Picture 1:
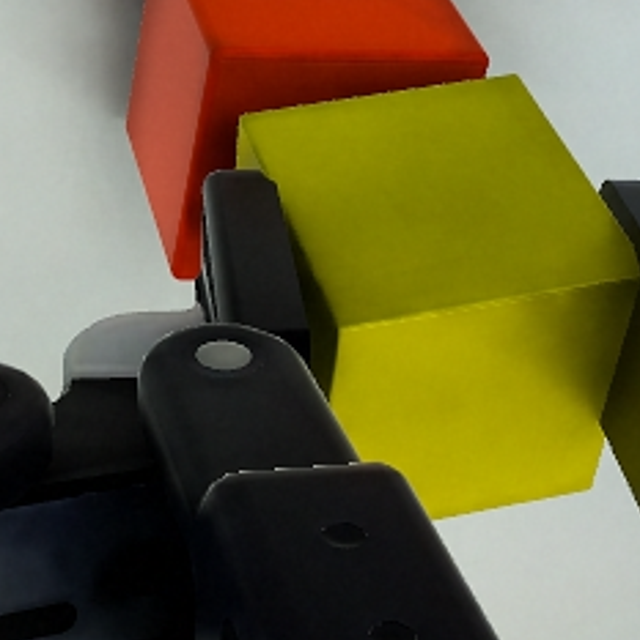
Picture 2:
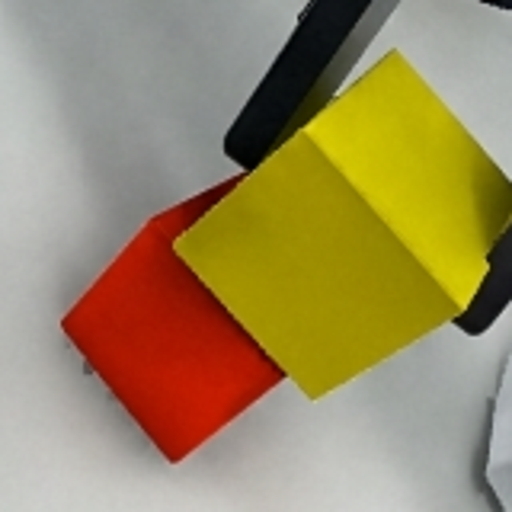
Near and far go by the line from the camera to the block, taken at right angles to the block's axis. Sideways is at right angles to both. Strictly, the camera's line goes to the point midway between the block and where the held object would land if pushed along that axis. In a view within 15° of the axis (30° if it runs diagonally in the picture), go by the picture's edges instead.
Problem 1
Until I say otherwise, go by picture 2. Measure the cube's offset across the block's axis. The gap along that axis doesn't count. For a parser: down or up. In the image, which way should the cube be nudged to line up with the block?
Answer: up
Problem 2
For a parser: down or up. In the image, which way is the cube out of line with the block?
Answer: down
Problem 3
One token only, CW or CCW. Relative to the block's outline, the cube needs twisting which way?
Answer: CW
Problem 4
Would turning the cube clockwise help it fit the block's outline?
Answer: Yes.
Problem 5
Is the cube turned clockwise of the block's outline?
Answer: No.
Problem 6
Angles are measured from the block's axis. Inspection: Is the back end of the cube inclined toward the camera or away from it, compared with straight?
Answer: The back end is inclined 5° toward the camera.
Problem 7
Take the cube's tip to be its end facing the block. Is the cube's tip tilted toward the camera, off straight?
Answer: No.
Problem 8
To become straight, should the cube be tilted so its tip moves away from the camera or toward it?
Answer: It should be tilted so its tip moves toward the camera.
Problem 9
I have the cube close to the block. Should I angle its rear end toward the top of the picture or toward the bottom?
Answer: Top
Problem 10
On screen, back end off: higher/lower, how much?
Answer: Lower, 3°
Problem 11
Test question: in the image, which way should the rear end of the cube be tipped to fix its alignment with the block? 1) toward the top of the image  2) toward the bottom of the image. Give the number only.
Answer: 1
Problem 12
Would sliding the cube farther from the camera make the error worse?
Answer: No
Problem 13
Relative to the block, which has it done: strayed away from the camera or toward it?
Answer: toward
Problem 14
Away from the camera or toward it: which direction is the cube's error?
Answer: Toward the camera.
